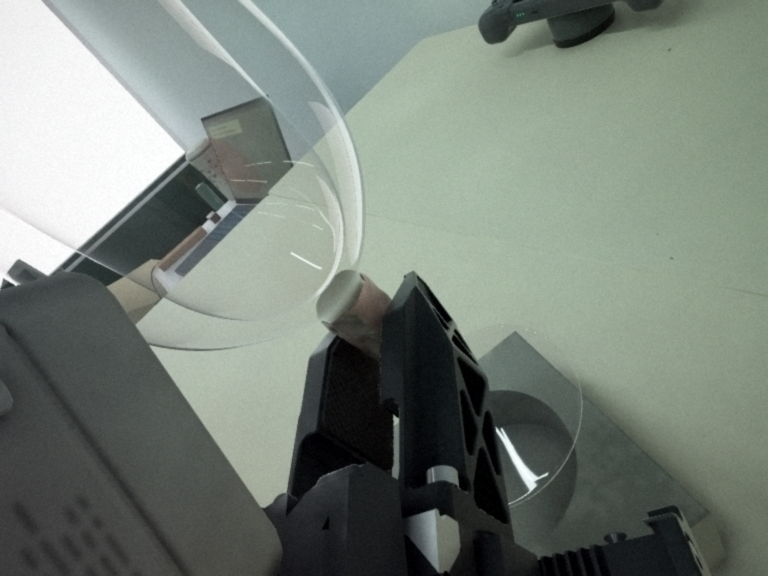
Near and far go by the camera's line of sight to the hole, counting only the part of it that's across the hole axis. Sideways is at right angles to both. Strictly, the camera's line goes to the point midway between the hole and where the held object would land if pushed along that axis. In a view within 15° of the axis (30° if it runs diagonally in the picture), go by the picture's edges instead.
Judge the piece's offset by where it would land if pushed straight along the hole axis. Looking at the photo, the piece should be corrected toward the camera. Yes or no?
No
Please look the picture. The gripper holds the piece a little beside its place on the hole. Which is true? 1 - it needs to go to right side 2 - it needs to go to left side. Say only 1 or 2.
2
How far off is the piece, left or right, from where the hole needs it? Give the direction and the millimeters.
13 mm right
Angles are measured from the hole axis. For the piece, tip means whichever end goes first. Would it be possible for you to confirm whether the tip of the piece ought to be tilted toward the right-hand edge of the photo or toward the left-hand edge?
It ought to be tilted toward the left-hand edge.
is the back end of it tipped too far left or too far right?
left
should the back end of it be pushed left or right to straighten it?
right
